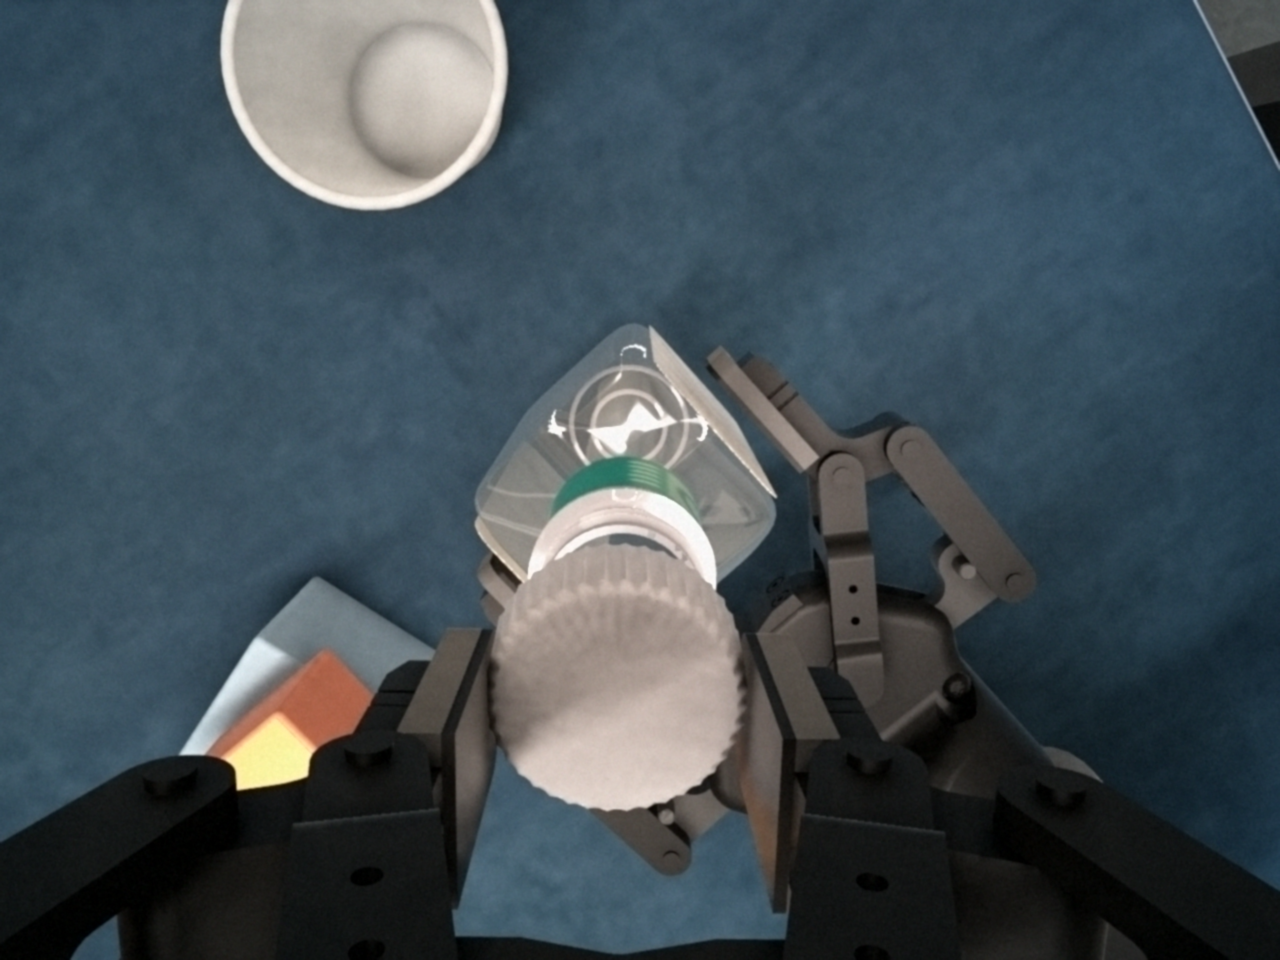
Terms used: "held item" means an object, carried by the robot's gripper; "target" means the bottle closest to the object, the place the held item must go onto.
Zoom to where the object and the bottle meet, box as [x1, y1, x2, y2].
[320, 360, 850, 890]
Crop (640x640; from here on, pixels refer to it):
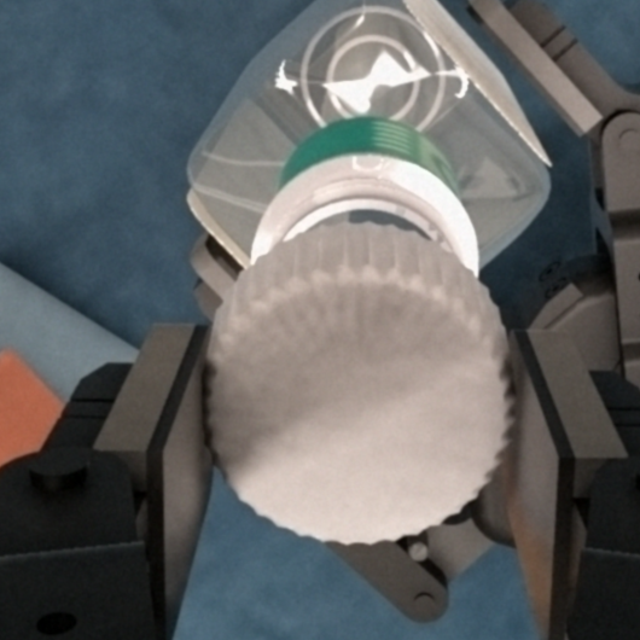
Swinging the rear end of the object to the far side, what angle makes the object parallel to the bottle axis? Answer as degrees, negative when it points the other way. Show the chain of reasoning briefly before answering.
If it were straight, the object would be seen about 22° from end-on
It's seen about 28° from end-on
Its rear end leans 28 - 22 = 6° to the far side, so its leading end points to the near side
Answer: -6
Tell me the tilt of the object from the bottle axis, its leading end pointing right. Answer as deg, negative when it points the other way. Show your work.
Leading end at [357, 356]
10 mm back along its center line: [357, 398]
If it were straight, that would be at [356, 389]
The difference has a component of 2.1 px right
At about 8.62 px/mm, that's 2.1 / 8.62 = 0.2 mm
Its rear end leans asin(0.2 / 10) = 1° that way, so its leading end points left
Answer: -1
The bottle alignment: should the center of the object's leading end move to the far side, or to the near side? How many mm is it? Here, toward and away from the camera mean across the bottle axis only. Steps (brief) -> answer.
Leading end at [357, 356], bottle at [364, 293]
Gap along the axis ≈ 38.8 mm
Pushed straight on, it lands at [363, 260]
Its miss has a component of 33.3 px to the near side
Scale that way ≈ 6.2 px/mm
Offset = 33.3 / 6.2 = 5.4 mm
Answer: 5.4 mm to the far side
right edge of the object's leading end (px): [506, 362]
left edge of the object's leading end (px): [208, 350]
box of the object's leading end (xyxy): [209, 219, 505, 484]
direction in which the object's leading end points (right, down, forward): [-0.02, -0.32, 0.95]
